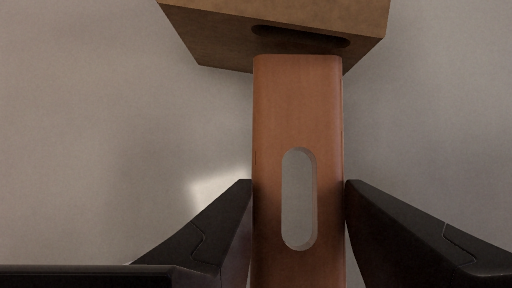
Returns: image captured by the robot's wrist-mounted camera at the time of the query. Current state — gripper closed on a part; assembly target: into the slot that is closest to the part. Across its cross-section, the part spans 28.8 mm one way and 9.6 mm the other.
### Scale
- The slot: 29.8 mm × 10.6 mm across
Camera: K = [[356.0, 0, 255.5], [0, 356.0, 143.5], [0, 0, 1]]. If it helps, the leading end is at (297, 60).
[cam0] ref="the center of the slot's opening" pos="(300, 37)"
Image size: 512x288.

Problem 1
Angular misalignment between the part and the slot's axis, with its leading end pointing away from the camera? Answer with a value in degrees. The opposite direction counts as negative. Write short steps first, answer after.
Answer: If it were straight, the part would be seen about 74° from end-on
It's seen about 69° from end-on
Its tail end leans 74 - 69 = 5° nearer to the camera, so its leading end points further from the camera
Answer: 5
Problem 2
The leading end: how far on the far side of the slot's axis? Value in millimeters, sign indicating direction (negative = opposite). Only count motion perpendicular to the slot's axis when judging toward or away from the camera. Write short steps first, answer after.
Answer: Leading end at (297, 60), slot at (300, 37)
Gap along the axis ≈ 4.0 mm
Pushed straight in, it lands at (299, 47)
Its miss has a component of 11.0 px further from the camera
Scale that way ≈ 1.06 px/mm
Offset = 11.0 / 1.06 = 10.4 mm
Answer: 10.4
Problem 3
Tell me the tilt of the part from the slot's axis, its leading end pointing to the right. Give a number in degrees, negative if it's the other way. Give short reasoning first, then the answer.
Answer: Leading end at (297, 60)
50 mm back along its center line: (297, 215)
If it were straight, that would be at (272, 211)
The difference has a component of 24.4 px to the right
At about 3.19 px/mm, that's 24.4 / 3.19 = 7.6 mm
Its tail end leans asin(7.6 / 50) = 9° that way, so its leading end points to the left
Answer: -9
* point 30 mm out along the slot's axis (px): (284, 136)
